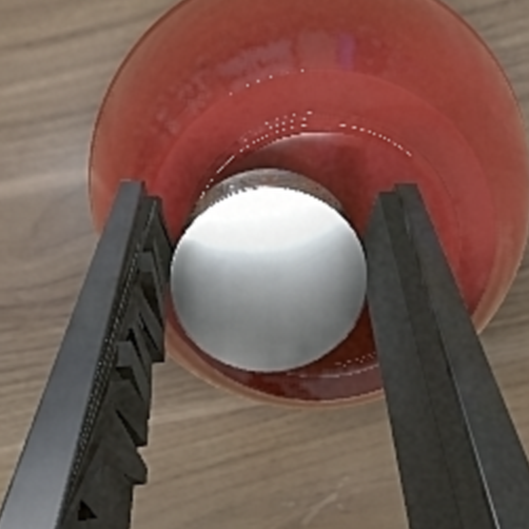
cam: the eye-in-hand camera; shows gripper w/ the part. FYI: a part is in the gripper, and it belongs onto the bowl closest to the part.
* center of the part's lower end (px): (267, 256)
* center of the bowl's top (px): (319, 252)
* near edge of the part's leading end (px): (260, 169)
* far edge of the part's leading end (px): (275, 336)
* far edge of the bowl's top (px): (326, 362)
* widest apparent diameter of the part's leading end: 179 px
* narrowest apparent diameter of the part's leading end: 167 px
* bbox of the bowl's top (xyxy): [196, 128, 443, 362]
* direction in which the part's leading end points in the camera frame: [-0.05, -0.20, 0.98]
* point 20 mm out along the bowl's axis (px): (328, 291)
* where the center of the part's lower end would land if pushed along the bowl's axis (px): (269, 237)

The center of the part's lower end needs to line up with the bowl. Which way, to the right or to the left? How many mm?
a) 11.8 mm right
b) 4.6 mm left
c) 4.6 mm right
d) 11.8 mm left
a

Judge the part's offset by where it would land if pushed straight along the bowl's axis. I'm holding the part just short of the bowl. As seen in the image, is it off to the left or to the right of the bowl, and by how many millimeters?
To the left, 11.8 mm

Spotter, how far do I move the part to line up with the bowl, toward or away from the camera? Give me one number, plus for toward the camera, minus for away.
-4.6 mm
